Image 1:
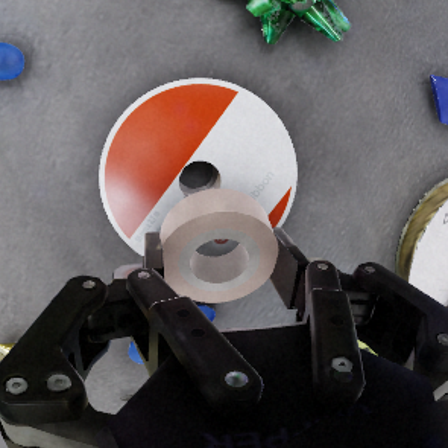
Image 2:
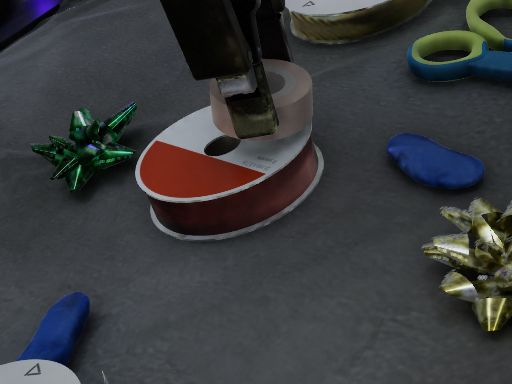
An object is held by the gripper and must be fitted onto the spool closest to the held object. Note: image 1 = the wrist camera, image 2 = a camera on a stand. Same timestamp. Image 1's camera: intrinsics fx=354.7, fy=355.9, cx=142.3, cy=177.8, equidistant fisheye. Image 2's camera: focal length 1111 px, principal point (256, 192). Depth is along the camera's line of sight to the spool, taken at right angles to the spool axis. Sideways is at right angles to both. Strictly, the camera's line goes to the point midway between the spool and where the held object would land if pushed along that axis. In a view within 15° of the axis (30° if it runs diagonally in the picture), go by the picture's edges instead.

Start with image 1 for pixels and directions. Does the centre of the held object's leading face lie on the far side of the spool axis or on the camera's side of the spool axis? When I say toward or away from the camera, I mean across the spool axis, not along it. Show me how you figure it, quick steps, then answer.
Image 1: leading end at (215, 236), spool at (200, 181)
Image 2: leading end at (262, 114), spool at (222, 144)
Let g be the gap along the axis, d the offset away from image 1's camera, and s the offset to the right in image 1
s ≈ -1.2 mm
In image 1 it looks 27.0 mm out along the axis: 0.25 g + 0.97 d + 0.01 s = 27.0
In image 2 it looks 7.2 mm out along the axis: 0.88 g - 0.02 d + 0.47 s = 7.2
Solving: g = 9.4 mm, d = 25.4 mm
Answer: Far side
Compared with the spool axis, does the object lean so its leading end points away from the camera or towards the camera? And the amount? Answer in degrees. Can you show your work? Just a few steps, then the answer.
Leading end at (215, 236)
10 mm back along its center line: (217, 249)
If it were straight, that would be at (218, 244)
The difference has a component of 4.6 px away from the camera
At about 1.97 px/mm, that's 4.6 / 1.97 = 2.3 mm
Its back end leans asin(2.3 / 10) = 13° that way, so its leading end points towards the camera
Answer: 13 degrees towards
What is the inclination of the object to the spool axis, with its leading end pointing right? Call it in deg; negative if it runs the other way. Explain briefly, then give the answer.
Leading end at (215, 236)
10 mm back along its center line: (217, 249)
If it were straight, that would be at (218, 244)
The difference has a component of 1.9 px left
At about 2.19 px/mm, that's 1.9 / 2.19 = 0.9 mm
Its back end leans asin(0.9 / 10) = 5° that way, so its leading end points right
Answer: 5
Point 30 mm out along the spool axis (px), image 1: (206, 199)
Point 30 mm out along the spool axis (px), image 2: (204, 96)
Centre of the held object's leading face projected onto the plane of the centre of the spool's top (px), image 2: (267, 129)
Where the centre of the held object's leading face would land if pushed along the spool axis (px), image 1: (213, 228)
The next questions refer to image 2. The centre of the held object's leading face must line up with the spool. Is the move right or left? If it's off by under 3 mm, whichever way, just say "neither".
Left
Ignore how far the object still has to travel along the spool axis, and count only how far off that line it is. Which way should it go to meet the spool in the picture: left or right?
Left
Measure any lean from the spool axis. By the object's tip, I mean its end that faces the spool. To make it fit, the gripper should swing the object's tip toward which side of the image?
Right
